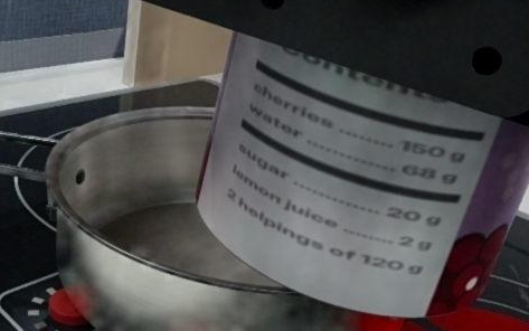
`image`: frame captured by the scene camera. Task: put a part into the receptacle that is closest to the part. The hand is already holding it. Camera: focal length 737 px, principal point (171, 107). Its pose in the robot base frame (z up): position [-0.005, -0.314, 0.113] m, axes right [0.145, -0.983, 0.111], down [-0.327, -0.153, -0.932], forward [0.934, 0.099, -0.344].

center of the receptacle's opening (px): (243, 177)
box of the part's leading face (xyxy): [195, 155, 486, 319]
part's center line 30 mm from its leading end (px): (377, 99)
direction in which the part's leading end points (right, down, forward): [-0.19, 0.91, 0.37]
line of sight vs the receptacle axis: 65.3°
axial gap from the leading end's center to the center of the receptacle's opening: 2.8 mm
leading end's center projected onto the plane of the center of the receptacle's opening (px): (334, 234)
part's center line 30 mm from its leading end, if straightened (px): (364, 95)

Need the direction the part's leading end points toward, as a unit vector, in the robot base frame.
[0.02, 0.08, -1.00]

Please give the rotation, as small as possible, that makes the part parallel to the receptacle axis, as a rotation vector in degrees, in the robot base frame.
[-5, 1, 0]

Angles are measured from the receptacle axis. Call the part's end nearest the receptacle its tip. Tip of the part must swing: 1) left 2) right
2

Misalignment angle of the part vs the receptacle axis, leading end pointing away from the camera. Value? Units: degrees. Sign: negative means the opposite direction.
+0.9

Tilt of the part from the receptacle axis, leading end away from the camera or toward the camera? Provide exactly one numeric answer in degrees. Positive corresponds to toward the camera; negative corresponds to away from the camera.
-0.9

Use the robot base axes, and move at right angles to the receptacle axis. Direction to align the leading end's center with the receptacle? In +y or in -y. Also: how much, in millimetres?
+y, 21.5 mm

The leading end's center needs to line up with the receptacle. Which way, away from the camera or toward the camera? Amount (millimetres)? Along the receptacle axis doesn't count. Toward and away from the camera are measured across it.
away, 20.3 mm

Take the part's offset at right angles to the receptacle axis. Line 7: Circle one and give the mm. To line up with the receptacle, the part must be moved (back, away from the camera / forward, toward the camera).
Back, away from the camera, 20.3 mm
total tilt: 4.9°
